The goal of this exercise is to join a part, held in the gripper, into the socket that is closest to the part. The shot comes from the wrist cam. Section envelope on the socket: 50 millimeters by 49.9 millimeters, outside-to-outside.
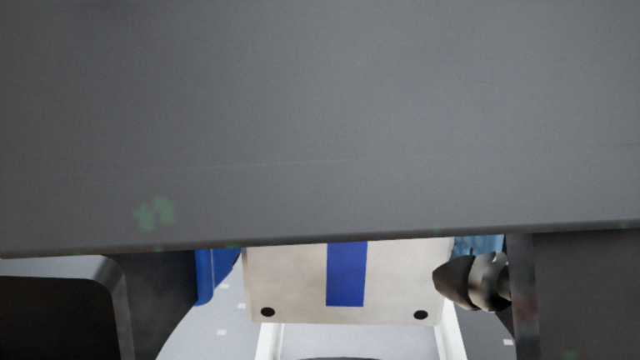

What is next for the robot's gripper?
Swing the part's rear end 15 degrees away from the camera, pivoting on its leading end. Shift the part 5.6 mm right and 11.3 mm away from the camera. Then guide it straight in.
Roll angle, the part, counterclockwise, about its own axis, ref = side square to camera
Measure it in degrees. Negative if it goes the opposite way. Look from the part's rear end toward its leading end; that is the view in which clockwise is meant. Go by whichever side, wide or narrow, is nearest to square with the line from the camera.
2
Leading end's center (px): (342, 259)
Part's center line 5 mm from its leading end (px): (343, 246)
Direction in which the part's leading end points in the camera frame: [-0.01, 0.78, 0.62]
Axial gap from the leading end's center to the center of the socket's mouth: 25.3 mm
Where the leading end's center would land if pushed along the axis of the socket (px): (340, 336)
